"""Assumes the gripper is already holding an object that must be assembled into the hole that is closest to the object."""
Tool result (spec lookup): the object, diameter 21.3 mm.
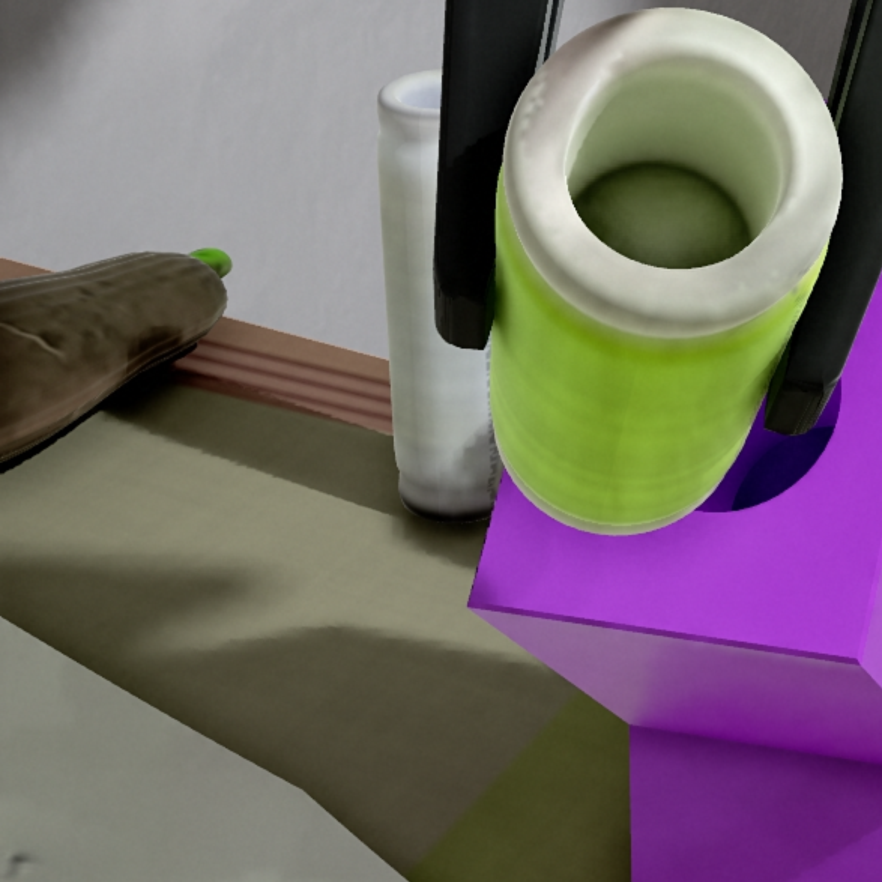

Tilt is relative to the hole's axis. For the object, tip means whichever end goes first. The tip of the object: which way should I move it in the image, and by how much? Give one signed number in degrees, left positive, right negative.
-22°
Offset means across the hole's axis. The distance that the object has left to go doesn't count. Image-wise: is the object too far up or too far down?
Too far down
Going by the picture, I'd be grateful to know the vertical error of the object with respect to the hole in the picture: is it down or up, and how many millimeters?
Down, 10.4 mm
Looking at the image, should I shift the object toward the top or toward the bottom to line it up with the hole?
Shift it toward the top of the image.
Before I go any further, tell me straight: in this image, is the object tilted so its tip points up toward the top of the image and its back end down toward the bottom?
Yes
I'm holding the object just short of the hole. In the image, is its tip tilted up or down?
Up
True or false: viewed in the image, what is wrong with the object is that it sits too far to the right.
False
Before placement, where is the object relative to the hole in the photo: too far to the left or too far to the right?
It's too far to the left.
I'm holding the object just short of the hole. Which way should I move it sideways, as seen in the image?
Right.
